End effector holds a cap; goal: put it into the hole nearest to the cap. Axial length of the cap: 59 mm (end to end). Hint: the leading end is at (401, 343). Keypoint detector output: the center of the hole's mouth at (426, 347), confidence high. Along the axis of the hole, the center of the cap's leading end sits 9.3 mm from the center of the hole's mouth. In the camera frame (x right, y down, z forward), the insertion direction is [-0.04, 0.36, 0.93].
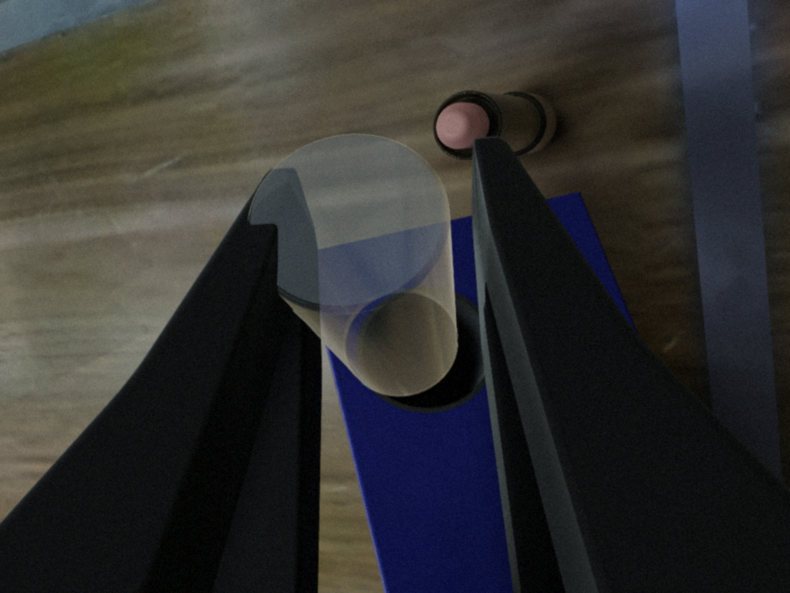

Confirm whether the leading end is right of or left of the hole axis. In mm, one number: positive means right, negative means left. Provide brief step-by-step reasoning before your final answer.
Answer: Leading end at (401, 343), hole at (426, 347)
Gap along the axis ≈ 9.3 mm
Pushed straight in, it lands at (399, 357)
Its miss has a component of 25.0 px left
Scale that way ≈ 5.19 px/mm
Offset = 25.0 / 5.19 = 4.8 mm
So: -4.8
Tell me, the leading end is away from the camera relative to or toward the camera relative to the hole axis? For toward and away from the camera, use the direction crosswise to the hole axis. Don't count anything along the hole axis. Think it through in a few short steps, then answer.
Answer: Leading end at (401, 343), hole at (426, 347)
Gap along the axis ≈ 9.3 mm
Pushed straight in, it lands at (399, 357)
Its miss has a component of 15.6 px toward the camera
Scale that way ≈ 4.97 px/mm
Offset = 15.6 / 4.97 = 3.1 mm
So: Toward
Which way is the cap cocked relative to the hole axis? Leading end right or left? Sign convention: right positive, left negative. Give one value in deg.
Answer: +6
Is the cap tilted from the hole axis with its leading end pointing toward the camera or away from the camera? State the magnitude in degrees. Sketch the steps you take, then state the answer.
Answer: Leading end at (401, 343)
50 mm back along its center line: (366, 247)
If it were straight, that would be at (421, 208)
The difference has a component of 47.0 px toward the camera
At about 8.17 px/mm, that's 47.0 / 8.17 = 5.8 mm
Its tail end leans asin(5.8 / 50) = 7° that way, so its leading end points away from the camera
So: Away, 7°
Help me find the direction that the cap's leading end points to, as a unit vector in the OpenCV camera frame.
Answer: [0.09, 0.27, 0.96]
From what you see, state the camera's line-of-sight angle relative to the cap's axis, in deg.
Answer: 13°
